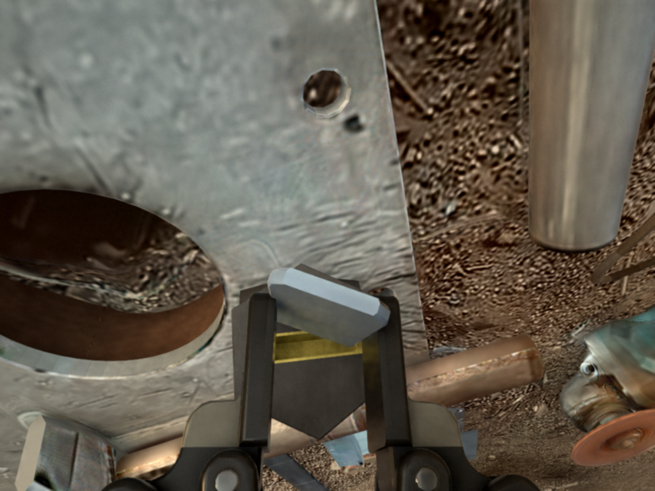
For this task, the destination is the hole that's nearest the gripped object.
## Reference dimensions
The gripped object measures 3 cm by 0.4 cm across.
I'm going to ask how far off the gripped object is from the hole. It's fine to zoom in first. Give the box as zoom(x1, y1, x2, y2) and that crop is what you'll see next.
zoom(230, 180, 410, 360)
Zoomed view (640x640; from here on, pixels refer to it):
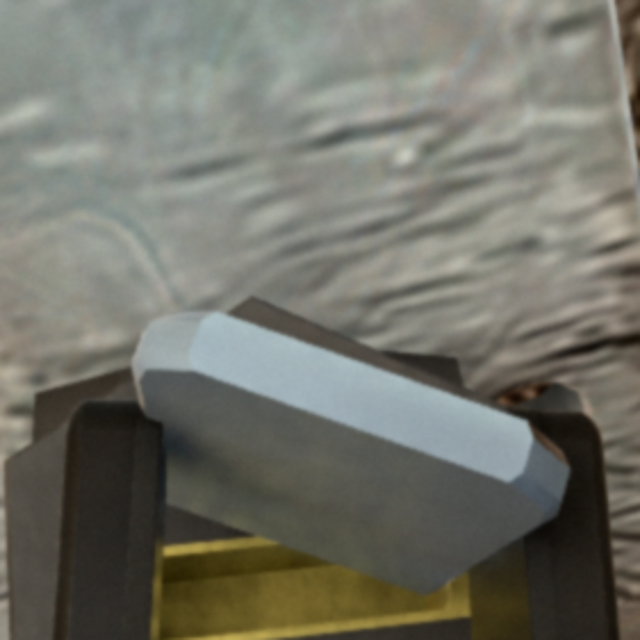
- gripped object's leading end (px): (301, 530)
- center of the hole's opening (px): (282, 585)
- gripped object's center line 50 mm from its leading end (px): (342, 437)
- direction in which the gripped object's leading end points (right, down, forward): [-0.09, 0.32, 0.94]
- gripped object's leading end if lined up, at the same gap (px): (283, 582)
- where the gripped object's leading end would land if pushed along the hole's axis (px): (300, 533)

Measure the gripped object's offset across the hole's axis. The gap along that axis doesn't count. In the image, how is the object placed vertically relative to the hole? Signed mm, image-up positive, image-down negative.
+5.3 mm

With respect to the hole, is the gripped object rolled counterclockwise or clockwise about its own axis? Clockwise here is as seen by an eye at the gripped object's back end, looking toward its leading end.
clockwise

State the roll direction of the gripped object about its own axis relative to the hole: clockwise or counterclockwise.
clockwise

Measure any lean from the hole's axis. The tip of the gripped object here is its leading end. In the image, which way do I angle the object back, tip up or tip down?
Tip down

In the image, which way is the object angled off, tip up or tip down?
Tip up

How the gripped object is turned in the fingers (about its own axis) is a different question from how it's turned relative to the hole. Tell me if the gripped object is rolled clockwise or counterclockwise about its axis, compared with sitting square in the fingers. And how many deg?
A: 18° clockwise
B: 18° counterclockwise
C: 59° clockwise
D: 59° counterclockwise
A
